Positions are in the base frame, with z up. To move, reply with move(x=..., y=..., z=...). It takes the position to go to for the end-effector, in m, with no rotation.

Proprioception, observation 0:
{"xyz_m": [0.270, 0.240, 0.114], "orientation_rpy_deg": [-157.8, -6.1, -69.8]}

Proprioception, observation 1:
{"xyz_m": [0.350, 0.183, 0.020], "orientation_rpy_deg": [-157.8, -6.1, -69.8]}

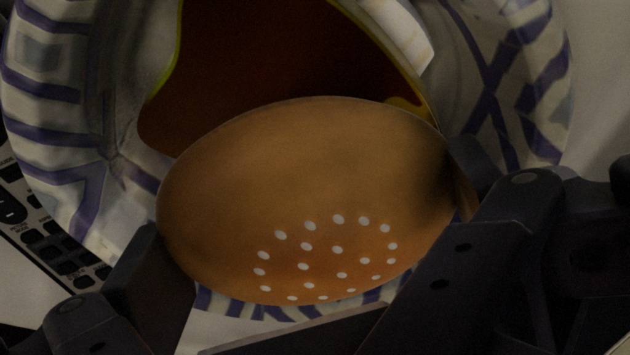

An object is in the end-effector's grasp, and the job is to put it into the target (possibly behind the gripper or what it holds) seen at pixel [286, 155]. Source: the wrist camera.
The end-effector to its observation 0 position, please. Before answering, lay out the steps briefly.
Now at [0.350, 0.183, 0.020]
Move by [-0.080, 0.057, 0.094]
x: 0.350 - 0.080 = 0.270
y: 0.183 + 0.057 = 0.240
z: 0.020 + 0.094 = 0.114
Answer: move(x=0.270, y=0.240, z=0.114)
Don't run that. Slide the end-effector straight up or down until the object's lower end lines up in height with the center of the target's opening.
move(x=0.350, y=0.183, z=0.003)
